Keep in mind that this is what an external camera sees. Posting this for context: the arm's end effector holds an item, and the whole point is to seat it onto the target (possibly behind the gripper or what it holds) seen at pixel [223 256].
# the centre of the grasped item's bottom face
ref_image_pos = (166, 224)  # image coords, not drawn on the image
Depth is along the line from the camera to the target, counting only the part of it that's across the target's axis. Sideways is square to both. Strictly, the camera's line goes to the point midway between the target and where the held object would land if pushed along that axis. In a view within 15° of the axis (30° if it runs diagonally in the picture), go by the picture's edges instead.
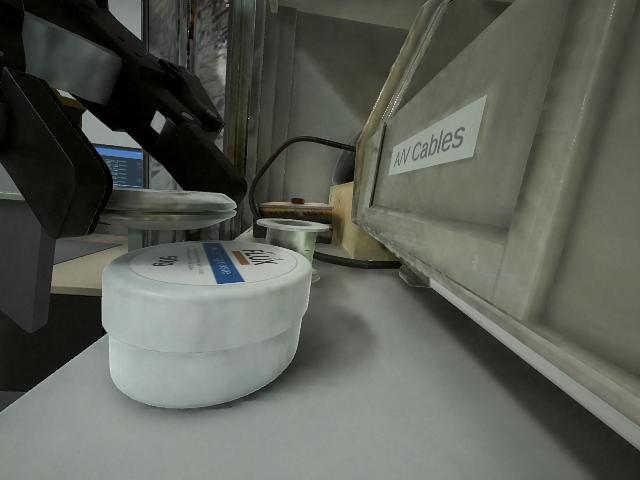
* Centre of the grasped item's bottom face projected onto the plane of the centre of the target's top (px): (166, 247)
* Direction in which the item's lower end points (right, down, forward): [-0.06, 0.98, 0.17]
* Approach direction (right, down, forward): [-0.10, 0.98, 0.16]

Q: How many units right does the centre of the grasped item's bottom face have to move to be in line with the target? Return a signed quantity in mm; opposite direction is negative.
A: 17

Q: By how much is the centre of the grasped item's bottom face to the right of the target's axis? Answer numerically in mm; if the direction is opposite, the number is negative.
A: -17
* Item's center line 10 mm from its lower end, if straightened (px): (166, 192)
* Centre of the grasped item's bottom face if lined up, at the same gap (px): (224, 232)

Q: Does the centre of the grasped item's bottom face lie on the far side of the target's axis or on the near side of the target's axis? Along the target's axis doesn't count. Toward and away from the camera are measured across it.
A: Far side

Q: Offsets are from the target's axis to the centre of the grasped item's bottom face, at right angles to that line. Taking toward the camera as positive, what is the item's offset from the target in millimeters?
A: -12 mm

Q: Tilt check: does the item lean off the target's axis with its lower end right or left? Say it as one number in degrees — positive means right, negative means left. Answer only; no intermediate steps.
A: 2

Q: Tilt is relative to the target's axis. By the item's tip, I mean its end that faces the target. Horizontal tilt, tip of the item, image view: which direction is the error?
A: Right
